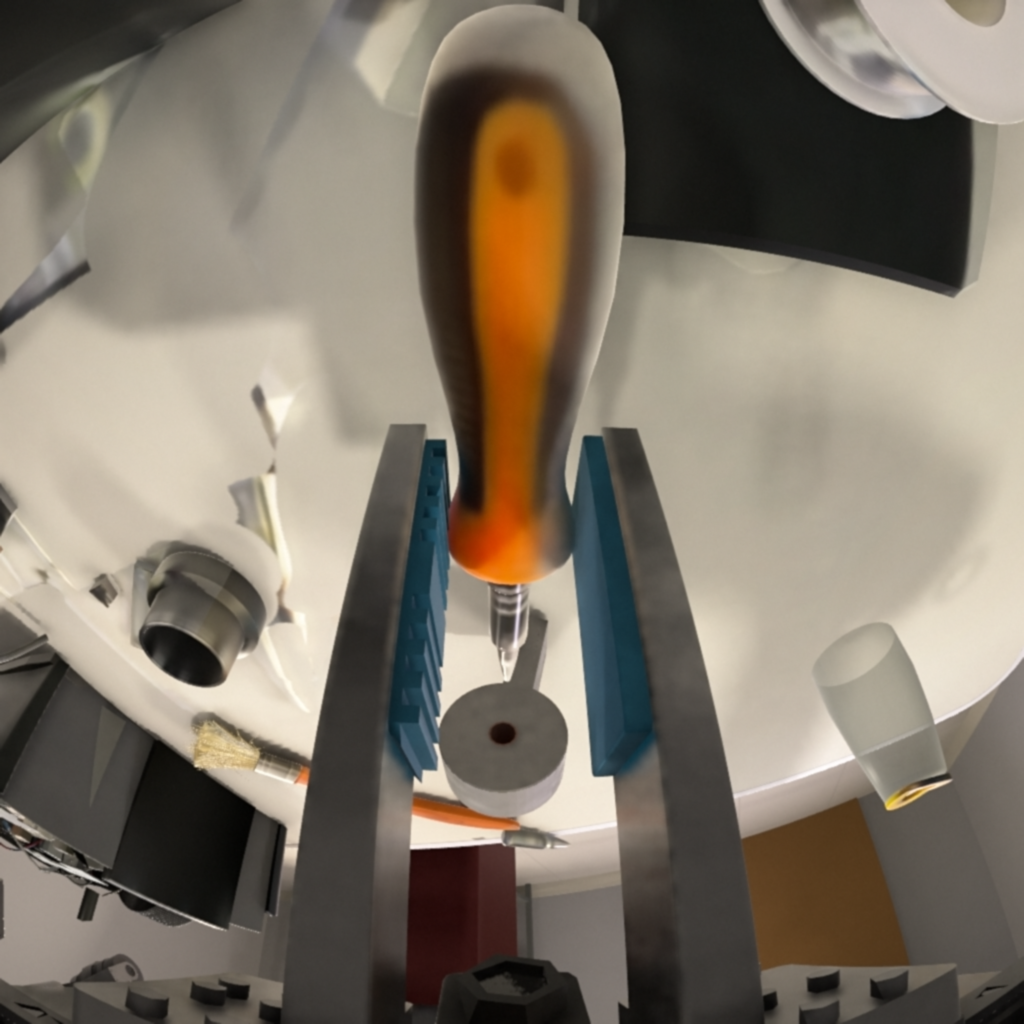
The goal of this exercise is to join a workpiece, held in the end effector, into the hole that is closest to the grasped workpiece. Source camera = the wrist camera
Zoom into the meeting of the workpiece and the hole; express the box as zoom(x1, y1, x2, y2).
zoom(360, 590, 590, 820)
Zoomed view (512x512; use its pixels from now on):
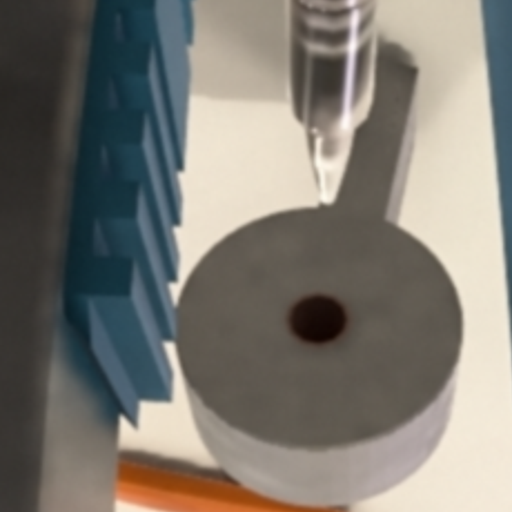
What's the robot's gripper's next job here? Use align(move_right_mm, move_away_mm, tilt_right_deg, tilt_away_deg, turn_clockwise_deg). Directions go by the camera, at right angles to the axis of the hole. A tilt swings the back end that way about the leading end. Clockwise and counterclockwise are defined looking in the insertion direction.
align(-1.7, 5.3, -1, 4, 0)
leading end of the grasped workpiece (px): (327, 197)
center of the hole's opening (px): (318, 319)
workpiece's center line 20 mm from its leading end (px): (330, 83)
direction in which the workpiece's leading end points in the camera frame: [-0.02, 0.77, 0.64]
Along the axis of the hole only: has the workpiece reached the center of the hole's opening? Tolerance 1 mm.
no
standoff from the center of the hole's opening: 35.0 mm
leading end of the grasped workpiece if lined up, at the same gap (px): (311, 159)
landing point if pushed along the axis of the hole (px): (332, 353)
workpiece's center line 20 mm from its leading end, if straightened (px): (324, 72)
